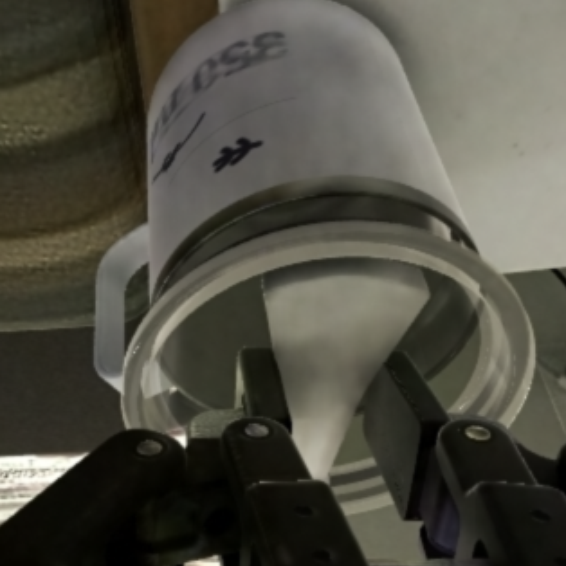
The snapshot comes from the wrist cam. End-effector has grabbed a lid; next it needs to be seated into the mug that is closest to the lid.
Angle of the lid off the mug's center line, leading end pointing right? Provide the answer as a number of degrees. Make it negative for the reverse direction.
0
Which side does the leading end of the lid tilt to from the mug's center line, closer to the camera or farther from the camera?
farther
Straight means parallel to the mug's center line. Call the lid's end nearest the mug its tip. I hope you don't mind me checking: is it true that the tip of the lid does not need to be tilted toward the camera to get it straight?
No
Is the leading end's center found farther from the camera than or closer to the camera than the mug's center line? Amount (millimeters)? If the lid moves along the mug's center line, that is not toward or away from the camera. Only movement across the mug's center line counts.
13.8 mm closer
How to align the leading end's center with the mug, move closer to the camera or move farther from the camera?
farther
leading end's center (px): [316, 371]
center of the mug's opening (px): [314, 329]
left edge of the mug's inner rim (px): [161, 360]
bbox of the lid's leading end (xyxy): [137, 215, 504, 479]
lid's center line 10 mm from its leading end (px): [321, 403]
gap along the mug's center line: 25.2 mm
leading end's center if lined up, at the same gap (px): [328, 404]
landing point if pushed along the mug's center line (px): [302, 295]
